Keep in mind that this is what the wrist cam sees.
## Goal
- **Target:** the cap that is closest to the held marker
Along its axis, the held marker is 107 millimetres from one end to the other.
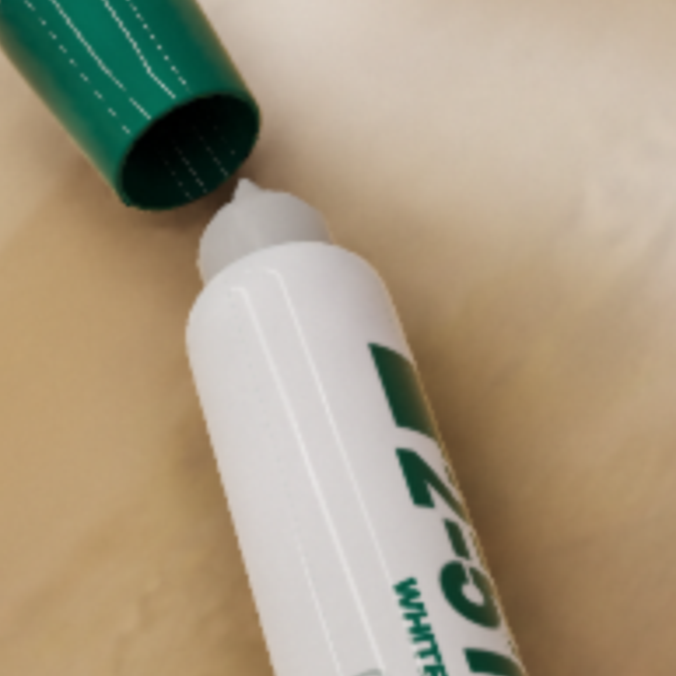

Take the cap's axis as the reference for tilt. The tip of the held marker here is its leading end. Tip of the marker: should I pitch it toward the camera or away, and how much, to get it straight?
Toward, 12°
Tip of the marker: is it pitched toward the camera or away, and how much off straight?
Away, 12°
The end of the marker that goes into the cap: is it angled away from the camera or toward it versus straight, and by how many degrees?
Away from the camera, 12°
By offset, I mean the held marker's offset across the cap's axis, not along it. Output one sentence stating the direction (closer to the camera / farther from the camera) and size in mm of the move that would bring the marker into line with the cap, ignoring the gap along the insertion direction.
Move it 1.3 mm closer to the camera.
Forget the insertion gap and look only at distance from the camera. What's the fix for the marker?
Move it toward the camera.
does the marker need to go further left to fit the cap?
yes
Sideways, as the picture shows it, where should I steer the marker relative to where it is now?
Further left
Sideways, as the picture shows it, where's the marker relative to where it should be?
Too far right
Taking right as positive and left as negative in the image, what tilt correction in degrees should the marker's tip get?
-13°
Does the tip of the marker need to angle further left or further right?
Further left
